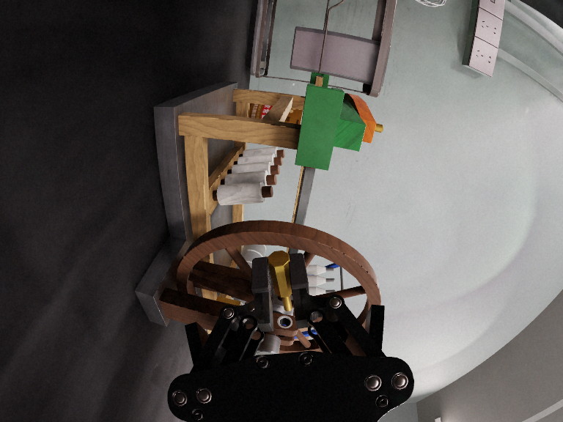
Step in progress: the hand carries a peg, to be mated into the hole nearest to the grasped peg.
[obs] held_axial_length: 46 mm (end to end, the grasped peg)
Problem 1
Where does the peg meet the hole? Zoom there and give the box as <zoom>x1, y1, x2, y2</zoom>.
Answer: <zoom>250, 260, 350, 360</zoom>
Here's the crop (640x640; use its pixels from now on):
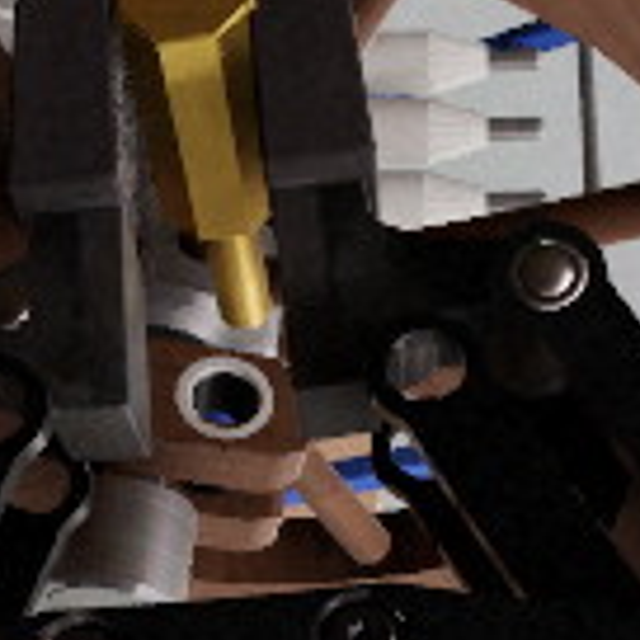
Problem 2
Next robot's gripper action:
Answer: Swing the peg's rear end 11° right and 5° farther from the camera, pivoting on its leading end. Shift the peg 7.6 mm closer to the camera. Then push it straight in.
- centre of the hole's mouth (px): (224, 397)
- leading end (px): (245, 310)
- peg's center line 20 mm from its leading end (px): (222, 191)
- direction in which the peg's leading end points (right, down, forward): [0.12, 0.79, 0.60]
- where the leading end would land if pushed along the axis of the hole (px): (240, 332)
